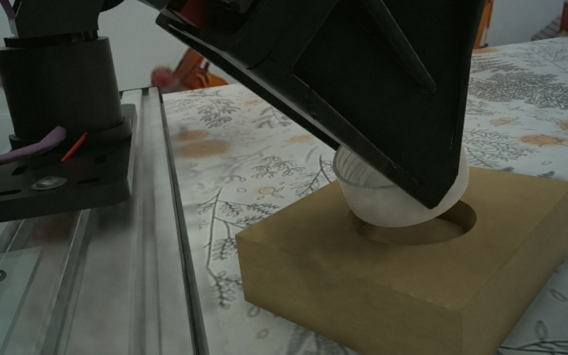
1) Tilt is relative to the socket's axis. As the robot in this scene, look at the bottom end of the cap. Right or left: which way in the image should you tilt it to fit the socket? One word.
left
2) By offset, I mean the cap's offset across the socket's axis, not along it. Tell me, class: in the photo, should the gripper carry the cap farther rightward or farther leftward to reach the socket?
It should carry it farther rightward.
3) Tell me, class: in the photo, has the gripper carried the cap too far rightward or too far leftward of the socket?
It has carried it too far leftward.
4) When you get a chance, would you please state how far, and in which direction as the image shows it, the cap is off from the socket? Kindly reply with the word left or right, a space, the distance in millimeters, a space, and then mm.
left 0.7 mm
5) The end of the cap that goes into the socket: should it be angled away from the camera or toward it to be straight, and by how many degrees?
Toward the camera, 16°
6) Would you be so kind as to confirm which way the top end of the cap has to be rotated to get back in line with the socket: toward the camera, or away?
Away
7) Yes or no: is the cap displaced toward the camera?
No
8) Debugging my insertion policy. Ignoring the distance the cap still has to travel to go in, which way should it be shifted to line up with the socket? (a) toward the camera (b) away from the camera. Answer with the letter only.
a
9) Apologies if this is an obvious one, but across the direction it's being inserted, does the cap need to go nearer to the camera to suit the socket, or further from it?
nearer
